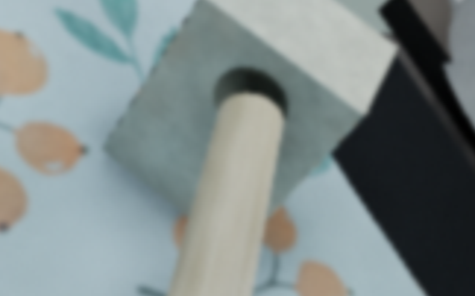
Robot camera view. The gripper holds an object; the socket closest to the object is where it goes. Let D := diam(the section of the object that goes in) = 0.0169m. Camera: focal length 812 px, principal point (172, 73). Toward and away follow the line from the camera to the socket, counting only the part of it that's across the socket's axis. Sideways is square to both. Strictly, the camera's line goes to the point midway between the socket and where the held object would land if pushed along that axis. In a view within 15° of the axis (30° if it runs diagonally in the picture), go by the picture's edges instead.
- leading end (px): (250, 117)
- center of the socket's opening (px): (250, 102)
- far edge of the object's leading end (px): (235, 137)
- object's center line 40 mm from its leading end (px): (224, 231)
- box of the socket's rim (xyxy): [213, 67, 288, 136]
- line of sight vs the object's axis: 41 degrees
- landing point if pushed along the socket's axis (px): (268, 92)
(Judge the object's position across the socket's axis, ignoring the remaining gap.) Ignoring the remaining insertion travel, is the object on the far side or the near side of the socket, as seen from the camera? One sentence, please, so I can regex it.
It is on the near side.
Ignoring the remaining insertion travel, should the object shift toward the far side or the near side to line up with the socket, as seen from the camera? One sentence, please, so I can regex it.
It should shift toward the far side.
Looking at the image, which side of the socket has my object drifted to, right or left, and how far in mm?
Right, 2.4 mm
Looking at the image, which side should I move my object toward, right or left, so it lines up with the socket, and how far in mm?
Left, 2.4 mm
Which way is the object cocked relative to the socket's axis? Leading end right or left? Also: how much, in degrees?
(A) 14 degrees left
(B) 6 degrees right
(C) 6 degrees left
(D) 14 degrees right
A
